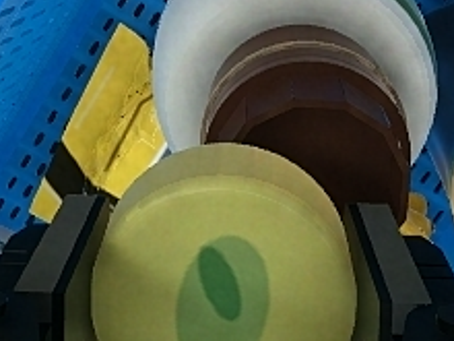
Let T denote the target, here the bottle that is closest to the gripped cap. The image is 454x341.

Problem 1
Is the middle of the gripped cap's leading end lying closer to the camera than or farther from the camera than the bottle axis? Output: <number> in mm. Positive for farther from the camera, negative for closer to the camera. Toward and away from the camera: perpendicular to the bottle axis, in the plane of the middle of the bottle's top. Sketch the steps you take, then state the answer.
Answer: Leading end at [225, 255], bottle at [313, 190]
Gap along the axis ≈ 9.4 mm
Pushed straight on, it lands at [226, 225]
Its miss has a component of 29.6 px farther from the camera
Scale that way ≈ 5.3 px/mm
Offset = 29.6 / 5.3 = 5.6 mm
Answer: 5.6
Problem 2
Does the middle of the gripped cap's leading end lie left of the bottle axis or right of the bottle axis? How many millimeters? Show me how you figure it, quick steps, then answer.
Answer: Leading end at [225, 255], bottle at [313, 190]
Gap along the axis ≈ 9.4 mm
Pushed straight on, it lands at [226, 225]
Its miss has a component of 89.3 px left
Scale that way ≈ 5.8 px/mm
Offset = 89.3 / 5.8 = 15.4 mm
Answer: 15.4 mm left
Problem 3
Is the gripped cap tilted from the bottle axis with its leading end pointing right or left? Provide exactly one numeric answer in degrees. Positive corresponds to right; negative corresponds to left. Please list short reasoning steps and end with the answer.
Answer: Leading end at [225, 255]
10 mm back along its center line: [223, 288]
If it were straight, that would be at [225, 292]
The difference has a component of 1.1 px left
At about 6.55 px/mm, that's 1.1 / 6.55 = 0.2 mm
Its back end leans asin(0.2 / 10) = 1° that way, so its leading end points right
Answer: 1
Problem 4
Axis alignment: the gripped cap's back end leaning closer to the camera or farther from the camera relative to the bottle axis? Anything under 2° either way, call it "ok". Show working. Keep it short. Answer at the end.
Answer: If it were straight, the gripped cap would be seen about 31° from end-on
It's seen about 28° from end-on
Its back end leans 31 - 28 = 3° closer to the camera, so its leading end points farther from the camera
Answer: closer
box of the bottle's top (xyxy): [214, 98, 410, 278]
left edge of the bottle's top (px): [213, 196]
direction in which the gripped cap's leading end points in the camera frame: [0.03, -0.16, 0.99]
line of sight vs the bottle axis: 28°
